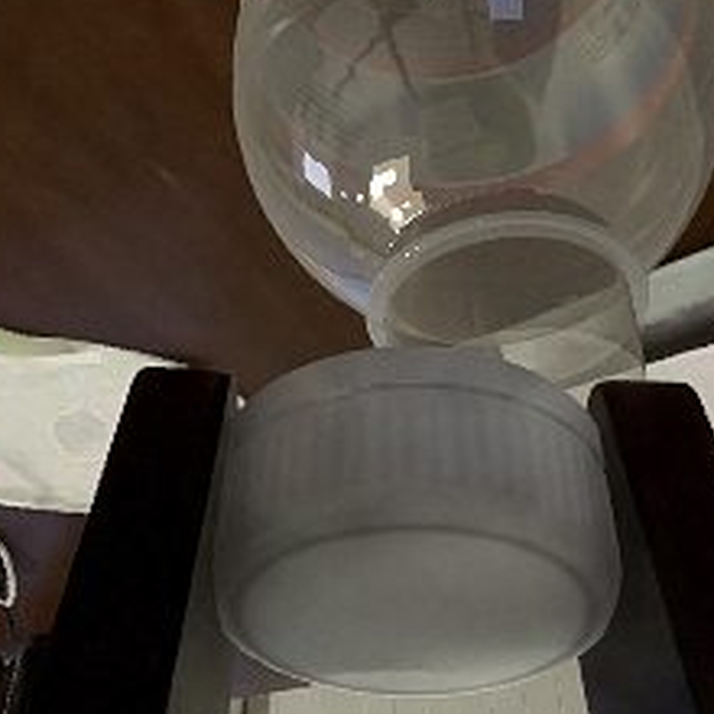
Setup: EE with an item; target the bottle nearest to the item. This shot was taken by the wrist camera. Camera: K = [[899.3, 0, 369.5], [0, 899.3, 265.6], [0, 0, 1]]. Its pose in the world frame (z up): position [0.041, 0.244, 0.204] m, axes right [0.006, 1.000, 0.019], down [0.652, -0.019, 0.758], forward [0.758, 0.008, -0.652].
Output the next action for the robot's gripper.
Tilt the item's back end 6° away from the viewer, pivoting on its leading end. Shift the item 9.8 mm to the right and 14.8 mm away from the viewer. Then slide it straight on.

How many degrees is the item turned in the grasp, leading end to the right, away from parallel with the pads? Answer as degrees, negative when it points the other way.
0

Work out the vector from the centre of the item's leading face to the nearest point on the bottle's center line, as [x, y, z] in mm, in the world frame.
[13.4, 11.7, 0.0]

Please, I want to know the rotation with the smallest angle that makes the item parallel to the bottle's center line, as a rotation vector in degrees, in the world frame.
[-2, 6, 0]
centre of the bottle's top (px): [519, 404]
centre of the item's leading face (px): [410, 470]
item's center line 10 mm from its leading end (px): [412, 595]
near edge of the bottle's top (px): [517, 328]
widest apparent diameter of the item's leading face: 383 px
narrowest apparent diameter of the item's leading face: 222 px
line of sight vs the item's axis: 56°
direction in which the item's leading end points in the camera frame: [0.02, -0.68, 0.73]
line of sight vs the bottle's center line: 59°
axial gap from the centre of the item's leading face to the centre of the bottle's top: 13.9 mm
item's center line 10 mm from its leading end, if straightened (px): [417, 602]
